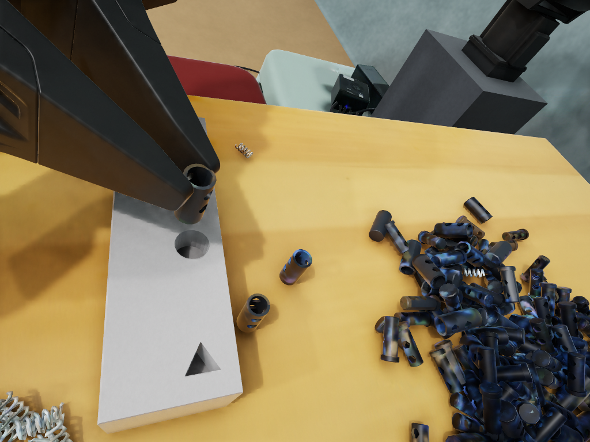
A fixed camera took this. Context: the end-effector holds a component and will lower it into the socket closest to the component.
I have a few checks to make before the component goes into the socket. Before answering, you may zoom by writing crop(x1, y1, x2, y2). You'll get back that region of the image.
crop(110, 140, 250, 280)
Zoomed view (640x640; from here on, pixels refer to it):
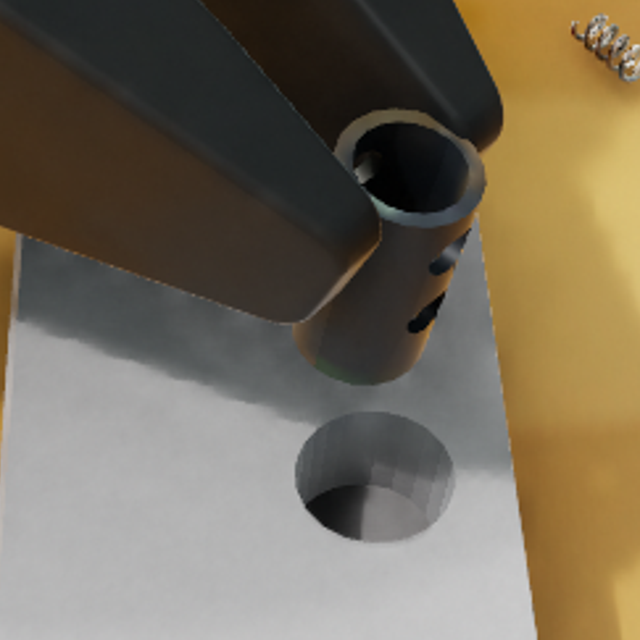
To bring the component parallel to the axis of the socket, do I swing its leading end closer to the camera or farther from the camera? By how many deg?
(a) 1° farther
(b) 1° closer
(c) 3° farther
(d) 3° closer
d
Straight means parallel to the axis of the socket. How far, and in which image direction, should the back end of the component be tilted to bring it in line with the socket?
5° to the left
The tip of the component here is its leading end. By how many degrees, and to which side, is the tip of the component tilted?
5° to the left
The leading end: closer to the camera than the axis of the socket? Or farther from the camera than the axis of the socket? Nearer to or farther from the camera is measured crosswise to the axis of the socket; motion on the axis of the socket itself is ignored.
Farther
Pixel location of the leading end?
(358, 333)
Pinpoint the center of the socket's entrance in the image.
(376, 475)
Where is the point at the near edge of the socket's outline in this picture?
(364, 542)
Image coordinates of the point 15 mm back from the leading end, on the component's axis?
(401, 198)
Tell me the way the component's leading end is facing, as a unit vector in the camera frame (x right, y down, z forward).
[-0.41, 0.51, 0.75]
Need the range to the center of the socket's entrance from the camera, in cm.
11.6 cm
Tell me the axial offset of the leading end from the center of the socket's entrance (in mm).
15 mm
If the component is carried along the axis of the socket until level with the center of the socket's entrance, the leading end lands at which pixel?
(339, 452)
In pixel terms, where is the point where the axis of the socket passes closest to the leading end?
(400, 358)
